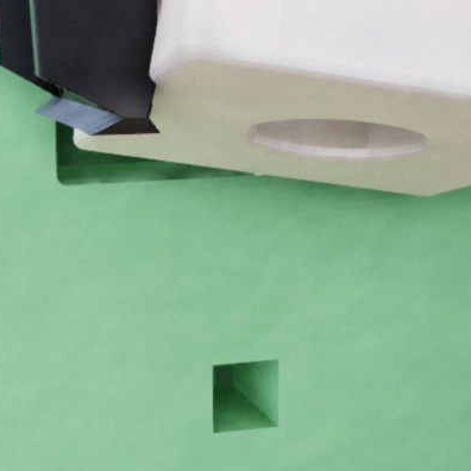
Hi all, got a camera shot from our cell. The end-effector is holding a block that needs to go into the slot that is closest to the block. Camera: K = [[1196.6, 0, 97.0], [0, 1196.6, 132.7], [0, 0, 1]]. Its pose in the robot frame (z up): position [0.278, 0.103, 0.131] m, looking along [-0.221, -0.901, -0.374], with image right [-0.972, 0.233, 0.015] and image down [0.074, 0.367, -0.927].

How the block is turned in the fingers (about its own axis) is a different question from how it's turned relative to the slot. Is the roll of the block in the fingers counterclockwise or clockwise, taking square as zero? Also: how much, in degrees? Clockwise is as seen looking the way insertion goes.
10° clockwise
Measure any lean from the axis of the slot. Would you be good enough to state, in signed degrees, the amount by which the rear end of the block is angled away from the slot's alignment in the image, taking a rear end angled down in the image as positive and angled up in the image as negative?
-15°
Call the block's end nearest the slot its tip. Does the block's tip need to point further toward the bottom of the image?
No
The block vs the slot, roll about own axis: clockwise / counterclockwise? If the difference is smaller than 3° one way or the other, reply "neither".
clockwise
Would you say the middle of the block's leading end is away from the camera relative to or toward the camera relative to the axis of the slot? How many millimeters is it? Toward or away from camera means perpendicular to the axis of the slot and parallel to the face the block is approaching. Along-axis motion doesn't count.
0.1 mm away
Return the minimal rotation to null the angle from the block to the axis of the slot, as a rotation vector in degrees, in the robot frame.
[-16, 0, -1]
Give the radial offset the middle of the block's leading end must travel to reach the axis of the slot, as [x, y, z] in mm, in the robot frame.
[0.0, -0.1, 0.3]
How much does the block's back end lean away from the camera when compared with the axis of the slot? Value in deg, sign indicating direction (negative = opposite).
-4
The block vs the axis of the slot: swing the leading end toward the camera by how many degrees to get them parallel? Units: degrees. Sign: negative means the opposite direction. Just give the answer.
4
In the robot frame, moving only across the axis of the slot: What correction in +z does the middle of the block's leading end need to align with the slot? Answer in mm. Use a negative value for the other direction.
0.3
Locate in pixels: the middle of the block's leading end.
(257, 132)
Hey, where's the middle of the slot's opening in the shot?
(244, 126)
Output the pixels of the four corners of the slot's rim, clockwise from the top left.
(54, 82), (420, 69), (419, 166), (56, 186)
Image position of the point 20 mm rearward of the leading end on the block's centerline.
(329, 97)
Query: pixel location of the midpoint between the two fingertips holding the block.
(336, 118)
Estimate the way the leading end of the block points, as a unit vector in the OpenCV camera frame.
[-0.22, 0.17, 0.96]
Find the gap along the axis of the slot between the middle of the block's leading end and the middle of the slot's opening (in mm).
4.4
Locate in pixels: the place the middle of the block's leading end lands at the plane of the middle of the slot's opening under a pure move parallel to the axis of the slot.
(244, 129)
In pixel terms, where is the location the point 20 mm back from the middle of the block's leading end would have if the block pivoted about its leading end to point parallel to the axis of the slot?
(331, 153)
